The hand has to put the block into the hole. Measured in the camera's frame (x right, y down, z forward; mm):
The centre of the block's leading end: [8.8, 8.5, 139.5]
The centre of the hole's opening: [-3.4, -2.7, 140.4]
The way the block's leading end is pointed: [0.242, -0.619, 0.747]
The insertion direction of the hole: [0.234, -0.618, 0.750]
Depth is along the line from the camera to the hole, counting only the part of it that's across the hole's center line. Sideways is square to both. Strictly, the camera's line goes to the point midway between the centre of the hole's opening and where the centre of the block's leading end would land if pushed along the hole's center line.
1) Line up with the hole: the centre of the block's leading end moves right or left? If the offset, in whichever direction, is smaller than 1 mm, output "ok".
Left
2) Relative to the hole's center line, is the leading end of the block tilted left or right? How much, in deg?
0 degrees
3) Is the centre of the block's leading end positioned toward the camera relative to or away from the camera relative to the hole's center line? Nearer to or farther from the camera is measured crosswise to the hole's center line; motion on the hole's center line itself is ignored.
Away
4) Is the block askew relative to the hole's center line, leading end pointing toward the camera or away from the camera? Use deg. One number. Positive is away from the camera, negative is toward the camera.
0
